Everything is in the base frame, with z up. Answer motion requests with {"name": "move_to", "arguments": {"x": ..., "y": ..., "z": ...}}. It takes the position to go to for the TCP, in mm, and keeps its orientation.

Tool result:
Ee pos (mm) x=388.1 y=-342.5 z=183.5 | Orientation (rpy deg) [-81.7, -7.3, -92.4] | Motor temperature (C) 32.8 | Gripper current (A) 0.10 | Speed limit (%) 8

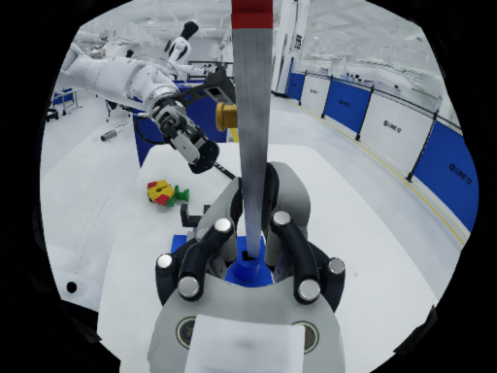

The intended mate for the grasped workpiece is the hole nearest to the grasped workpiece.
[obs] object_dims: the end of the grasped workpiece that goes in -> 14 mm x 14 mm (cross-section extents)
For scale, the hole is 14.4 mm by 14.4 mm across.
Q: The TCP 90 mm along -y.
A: {"name": "move_to", "arguments": {"x": 388.1, "y": -432.5, "z": 183.5}}
